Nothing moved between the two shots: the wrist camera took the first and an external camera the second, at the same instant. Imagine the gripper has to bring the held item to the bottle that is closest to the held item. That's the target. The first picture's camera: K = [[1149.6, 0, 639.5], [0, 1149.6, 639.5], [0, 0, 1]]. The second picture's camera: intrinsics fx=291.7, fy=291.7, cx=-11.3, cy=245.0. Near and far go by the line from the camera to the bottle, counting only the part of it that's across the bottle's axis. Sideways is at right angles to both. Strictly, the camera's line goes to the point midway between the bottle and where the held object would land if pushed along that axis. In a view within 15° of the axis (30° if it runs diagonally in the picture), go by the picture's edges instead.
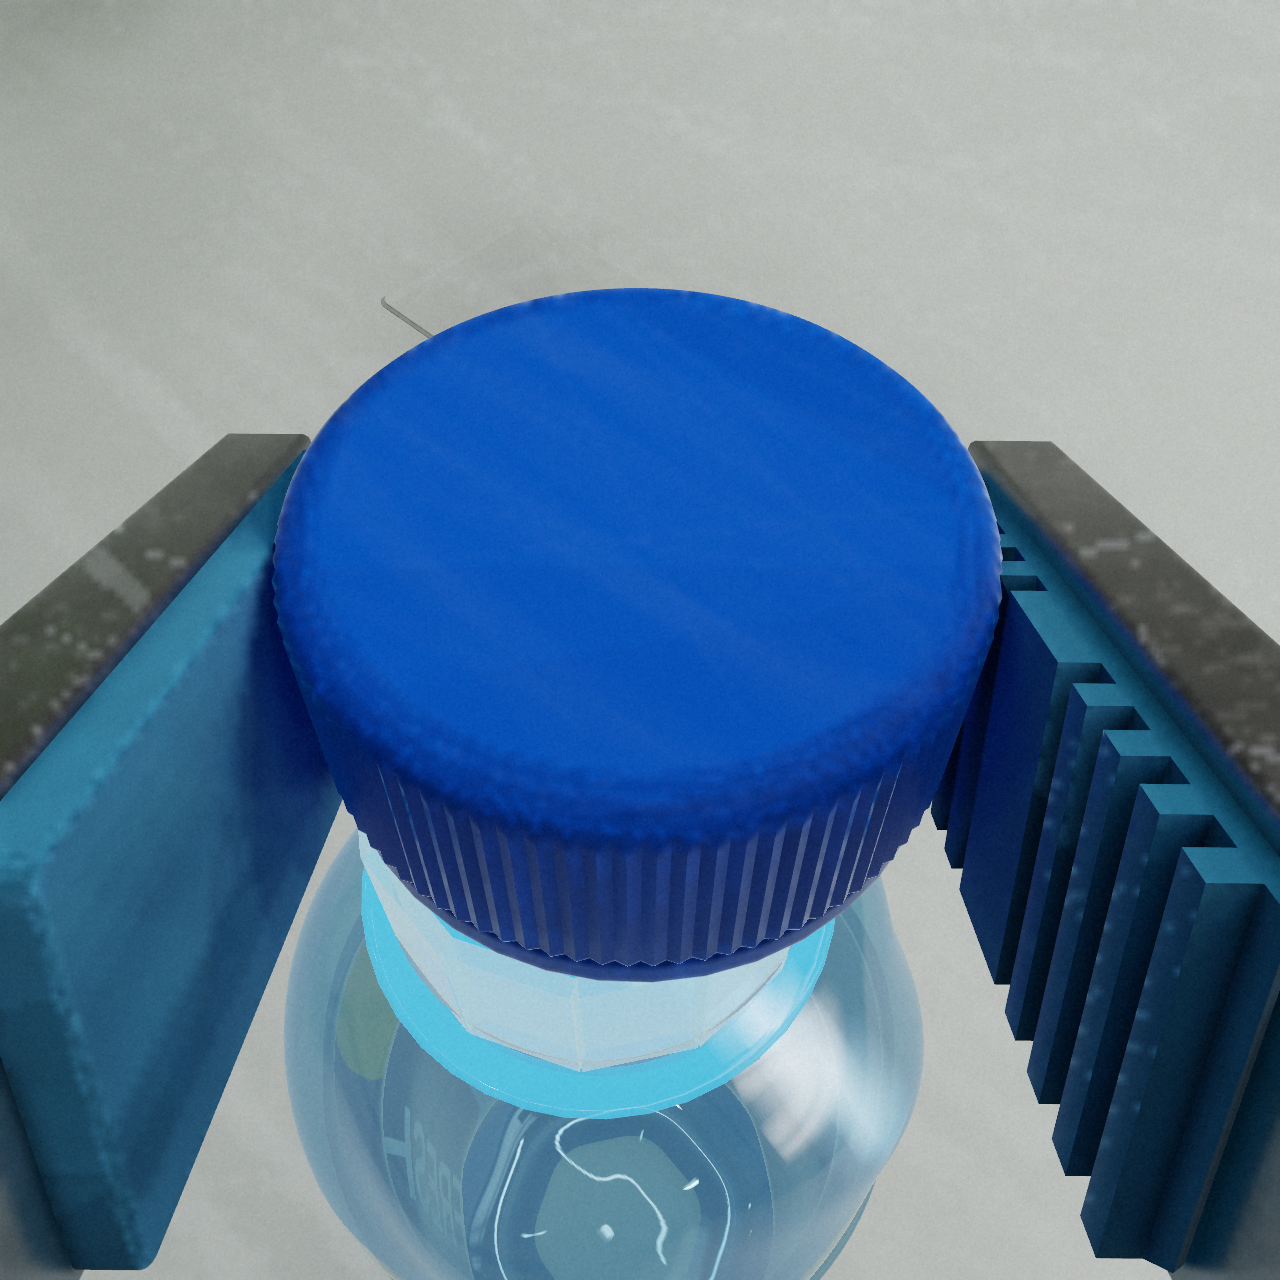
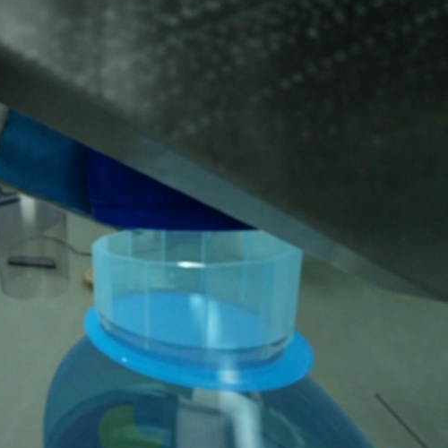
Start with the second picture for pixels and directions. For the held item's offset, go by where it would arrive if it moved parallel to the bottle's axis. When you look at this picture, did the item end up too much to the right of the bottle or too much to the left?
right
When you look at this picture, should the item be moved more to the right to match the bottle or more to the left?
left
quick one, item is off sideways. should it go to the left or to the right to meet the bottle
to the left
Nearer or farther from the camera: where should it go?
farther
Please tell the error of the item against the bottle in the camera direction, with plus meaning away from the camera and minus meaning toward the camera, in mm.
-1 mm
